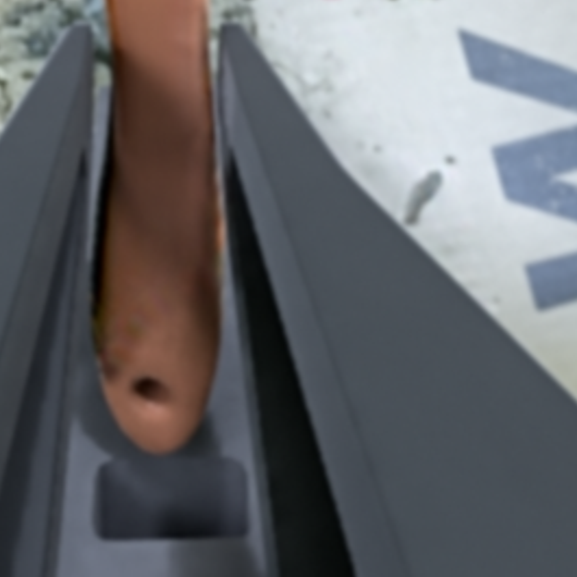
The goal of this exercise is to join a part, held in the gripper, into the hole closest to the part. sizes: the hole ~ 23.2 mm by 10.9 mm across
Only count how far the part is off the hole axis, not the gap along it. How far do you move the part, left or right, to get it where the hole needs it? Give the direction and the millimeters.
2.0 mm right
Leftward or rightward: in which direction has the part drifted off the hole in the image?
Leftward
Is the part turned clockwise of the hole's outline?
Yes.
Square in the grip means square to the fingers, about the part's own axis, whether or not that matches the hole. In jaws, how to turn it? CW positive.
-12°
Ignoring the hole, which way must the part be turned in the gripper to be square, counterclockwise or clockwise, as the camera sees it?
It must be turned counterclockwise in the gripper.
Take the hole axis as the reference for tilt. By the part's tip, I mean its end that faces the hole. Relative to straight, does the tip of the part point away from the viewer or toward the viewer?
away
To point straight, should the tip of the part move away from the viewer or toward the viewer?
toward
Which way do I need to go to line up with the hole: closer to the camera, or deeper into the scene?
Closer to the camera.
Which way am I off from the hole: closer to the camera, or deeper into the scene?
Deeper into the scene.
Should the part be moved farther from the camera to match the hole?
No
